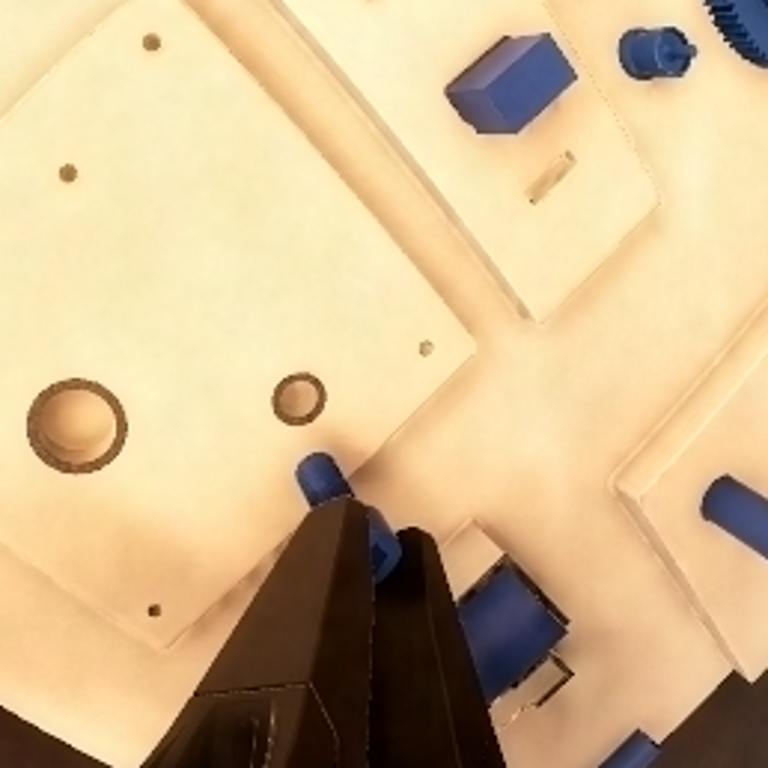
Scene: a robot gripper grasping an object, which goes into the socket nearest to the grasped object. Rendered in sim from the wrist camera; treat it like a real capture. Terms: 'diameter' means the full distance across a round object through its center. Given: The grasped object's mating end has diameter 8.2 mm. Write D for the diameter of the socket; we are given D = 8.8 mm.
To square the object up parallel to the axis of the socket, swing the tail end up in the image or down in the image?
Up
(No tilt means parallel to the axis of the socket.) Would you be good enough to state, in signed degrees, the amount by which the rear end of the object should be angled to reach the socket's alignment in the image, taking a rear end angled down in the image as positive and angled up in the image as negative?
-9°
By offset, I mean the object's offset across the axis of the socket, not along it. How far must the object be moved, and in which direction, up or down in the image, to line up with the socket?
4.5 mm up
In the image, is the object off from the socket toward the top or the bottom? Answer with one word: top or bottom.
bottom
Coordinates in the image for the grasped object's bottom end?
(314, 469)
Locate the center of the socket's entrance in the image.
(299, 399)
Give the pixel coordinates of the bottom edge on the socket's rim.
(299, 418)
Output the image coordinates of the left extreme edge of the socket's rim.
(279, 401)
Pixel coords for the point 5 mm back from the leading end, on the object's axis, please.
(322, 484)
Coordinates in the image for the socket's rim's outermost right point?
(318, 397)
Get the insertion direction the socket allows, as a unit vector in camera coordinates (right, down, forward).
[-0.30, -0.33, 0.89]
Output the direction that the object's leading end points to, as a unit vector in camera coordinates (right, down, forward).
[-0.32, -0.48, 0.82]
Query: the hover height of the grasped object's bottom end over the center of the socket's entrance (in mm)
25.9
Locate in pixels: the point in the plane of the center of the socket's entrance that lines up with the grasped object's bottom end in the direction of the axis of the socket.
(281, 420)
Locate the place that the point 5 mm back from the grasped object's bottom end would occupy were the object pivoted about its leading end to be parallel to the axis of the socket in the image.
(322, 480)
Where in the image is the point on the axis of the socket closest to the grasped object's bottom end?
(335, 445)
